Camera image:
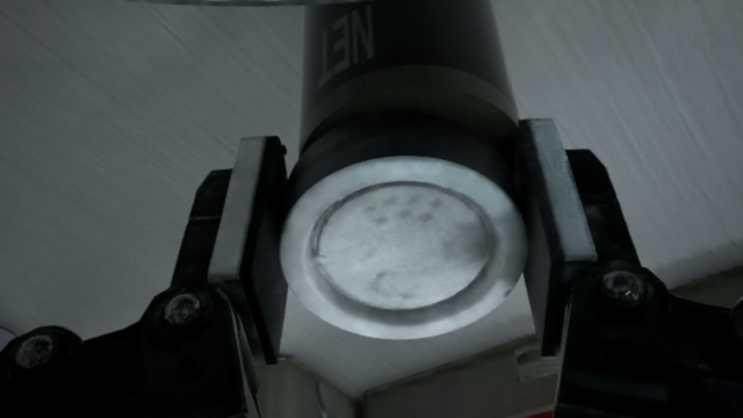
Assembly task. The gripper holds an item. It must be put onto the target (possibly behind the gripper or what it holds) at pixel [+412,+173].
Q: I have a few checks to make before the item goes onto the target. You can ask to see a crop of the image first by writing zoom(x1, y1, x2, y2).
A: zoom(220, 0, 630, 410)
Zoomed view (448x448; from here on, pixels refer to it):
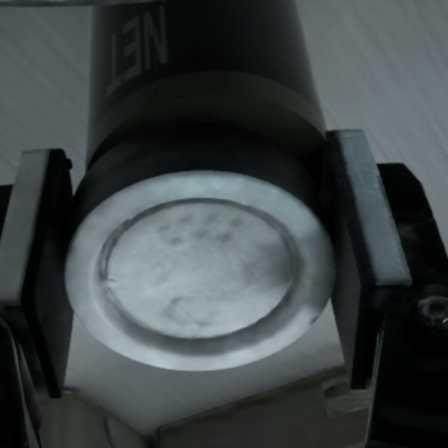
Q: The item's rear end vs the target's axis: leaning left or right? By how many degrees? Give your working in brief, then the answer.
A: Leading end at (195, 228)
10 mm back along its center line: (198, 270)
If it were straight, that would be at (199, 278)
The difference has a component of 0.4 px left
At about 6.55 px/mm, that's 0.4 / 6.55 = 0.1 mm
Its rear end leans asin(0.1 / 10) = 1° that way, so its leading end points right
Answer: 1° left
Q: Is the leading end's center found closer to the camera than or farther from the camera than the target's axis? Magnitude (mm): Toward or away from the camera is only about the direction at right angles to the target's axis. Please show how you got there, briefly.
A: Leading end at (195, 228), target at (210, 189)
Gap along the axis ≈ 5.4 mm
Pushed straight on, it lands at (194, 203)
Its miss has a component of 12.8 px farther from the camera
Scale that way ≈ 4.05 px/mm
Offset = 12.8 / 4.05 = 3.2 mm
Answer: 3.2 mm farther
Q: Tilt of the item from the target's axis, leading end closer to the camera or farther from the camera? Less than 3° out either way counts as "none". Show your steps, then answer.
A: Leading end at (195, 228)
10 mm back along its center line: (198, 270)
If it were straight, that would be at (199, 278)
The difference has a component of 7.0 px closer to the camera
At about 3.87 px/mm, that's 7.0 / 3.87 = 1.8 mm
Its rear end leans asin(1.8 / 10) = 10° that way, so its leading end points farther from the camera
Answer: Farther
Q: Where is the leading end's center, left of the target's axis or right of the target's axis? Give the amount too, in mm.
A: 2.8 mm left
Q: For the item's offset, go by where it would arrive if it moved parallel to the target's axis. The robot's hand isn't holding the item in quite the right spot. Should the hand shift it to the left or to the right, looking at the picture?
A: It should shift it to the right.
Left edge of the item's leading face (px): (70, 237)
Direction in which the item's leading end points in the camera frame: [-0.01, -0.65, 0.76]
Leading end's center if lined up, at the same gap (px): (212, 214)
